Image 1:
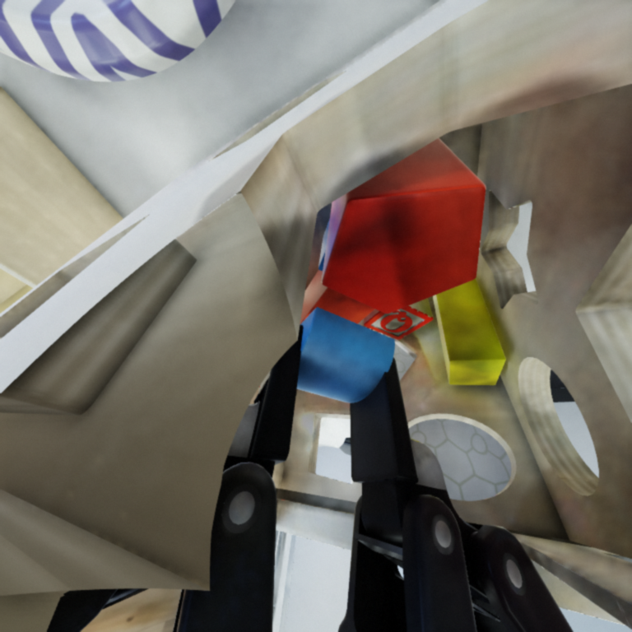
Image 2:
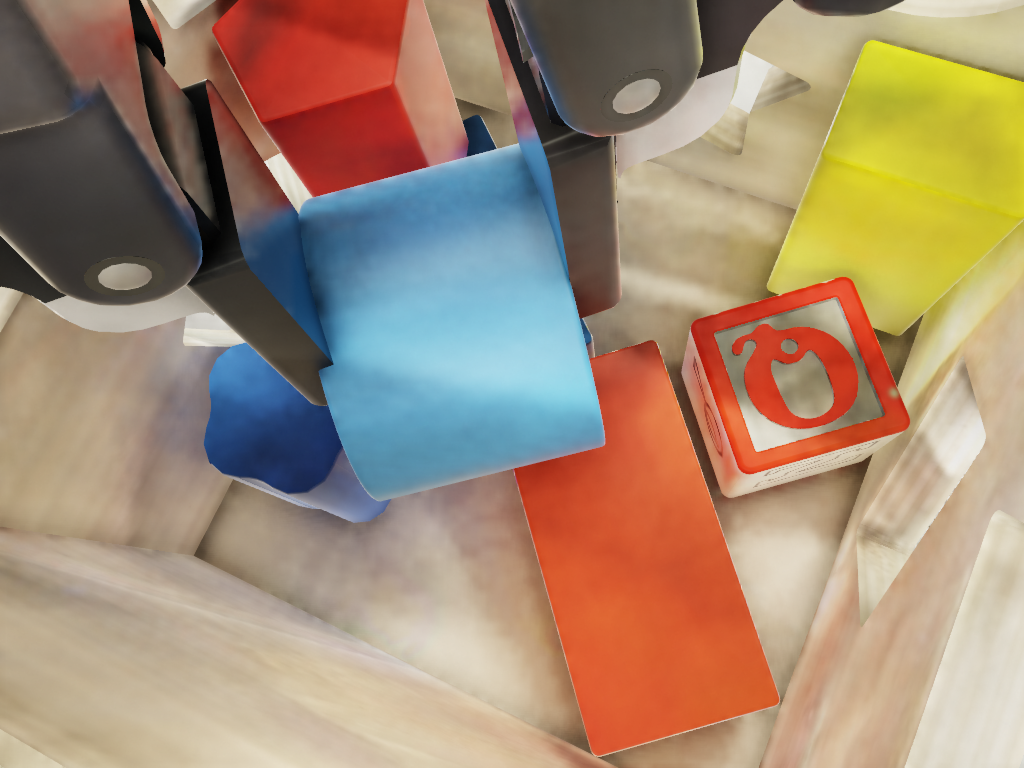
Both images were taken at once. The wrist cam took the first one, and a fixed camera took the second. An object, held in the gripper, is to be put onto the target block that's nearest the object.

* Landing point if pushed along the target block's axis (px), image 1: x=332, y=283
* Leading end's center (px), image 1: x=325, y=347
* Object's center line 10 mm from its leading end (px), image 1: x=323, y=371
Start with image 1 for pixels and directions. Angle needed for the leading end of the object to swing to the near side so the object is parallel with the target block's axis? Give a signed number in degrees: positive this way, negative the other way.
-4
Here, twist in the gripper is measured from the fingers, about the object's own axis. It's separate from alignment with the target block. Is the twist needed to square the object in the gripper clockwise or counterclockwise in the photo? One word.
counterclockwise
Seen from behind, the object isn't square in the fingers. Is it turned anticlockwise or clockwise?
clockwise
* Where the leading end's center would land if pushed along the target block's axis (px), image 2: x=495, y=392
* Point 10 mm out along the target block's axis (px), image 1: x=328, y=337
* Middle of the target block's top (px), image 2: x=626, y=535
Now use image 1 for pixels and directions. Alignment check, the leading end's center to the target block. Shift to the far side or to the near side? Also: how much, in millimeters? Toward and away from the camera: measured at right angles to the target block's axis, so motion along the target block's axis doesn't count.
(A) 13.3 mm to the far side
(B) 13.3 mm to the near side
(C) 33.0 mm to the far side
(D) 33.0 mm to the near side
C
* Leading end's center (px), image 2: x=455, y=321
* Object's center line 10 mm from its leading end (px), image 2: x=442, y=298
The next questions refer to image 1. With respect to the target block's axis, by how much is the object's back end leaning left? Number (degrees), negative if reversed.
1
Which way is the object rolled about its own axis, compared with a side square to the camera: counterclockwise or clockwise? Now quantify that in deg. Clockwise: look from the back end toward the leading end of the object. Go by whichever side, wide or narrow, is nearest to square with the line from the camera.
27 degrees clockwise
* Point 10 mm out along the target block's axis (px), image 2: x=626, y=528
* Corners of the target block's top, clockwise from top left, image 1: x=331, y=281, x=382, y=303, x=327, y=351, x=289, y=337
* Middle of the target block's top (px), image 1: x=329, y=323
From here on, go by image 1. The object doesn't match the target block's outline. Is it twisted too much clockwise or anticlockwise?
clockwise
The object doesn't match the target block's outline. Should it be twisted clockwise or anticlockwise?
anticlockwise
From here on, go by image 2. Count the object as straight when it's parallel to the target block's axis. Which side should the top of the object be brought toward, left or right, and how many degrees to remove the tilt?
Left, 2°
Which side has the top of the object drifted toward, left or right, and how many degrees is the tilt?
Right, 2°
